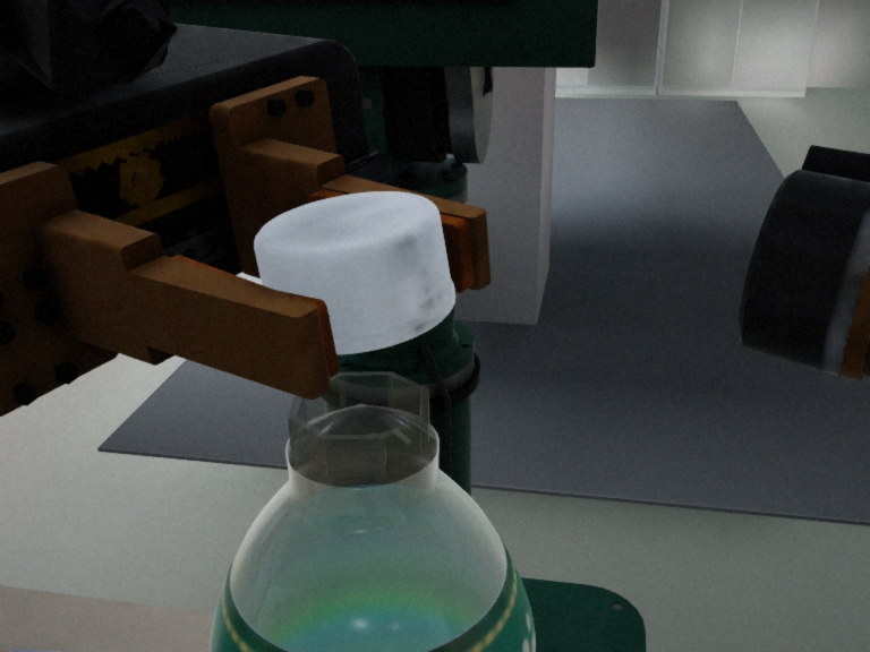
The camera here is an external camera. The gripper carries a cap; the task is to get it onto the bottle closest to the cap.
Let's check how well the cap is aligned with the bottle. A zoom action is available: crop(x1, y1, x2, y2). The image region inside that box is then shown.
crop(150, 150, 500, 500)
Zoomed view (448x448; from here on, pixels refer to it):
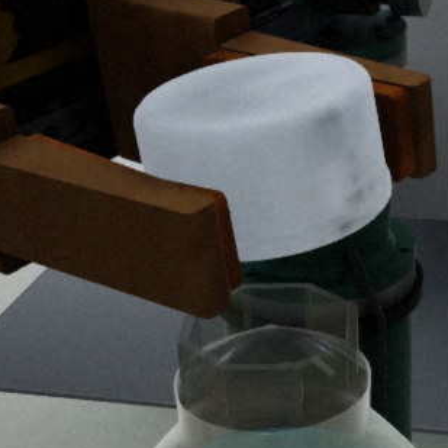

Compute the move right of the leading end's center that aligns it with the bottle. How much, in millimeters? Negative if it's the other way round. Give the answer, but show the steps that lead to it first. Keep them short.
Leading end at (273, 206), bottle at (270, 323)
Gap along the axis ≈ 17.2 mm
Pushed straight on, it lands at (280, 325)
Its miss has a component of 10.0 px right
Scale that way ≈ 7.52 px/mm
Offset = 10.0 / 7.52 = 1.3 mm
Final answer: -1.3

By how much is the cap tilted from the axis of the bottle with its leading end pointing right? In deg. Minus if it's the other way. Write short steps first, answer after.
Leading end at (273, 206)
10 mm back along its center line: (259, 133)
If it were straight, that would be at (269, 132)
The difference has a component of 10.2 px left
At about 8.14 px/mm, that's 10.2 / 8.14 = 1.3 mm
Its top leans asin(1.3 / 10) = 7° that way, so its leading end points right
Final answer: 7
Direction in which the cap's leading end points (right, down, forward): [0.14, 0.89, 0.43]
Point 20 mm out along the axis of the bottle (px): (261, 184)
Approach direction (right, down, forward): [0.02, 0.91, 0.41]
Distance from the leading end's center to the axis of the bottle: 1.6 mm
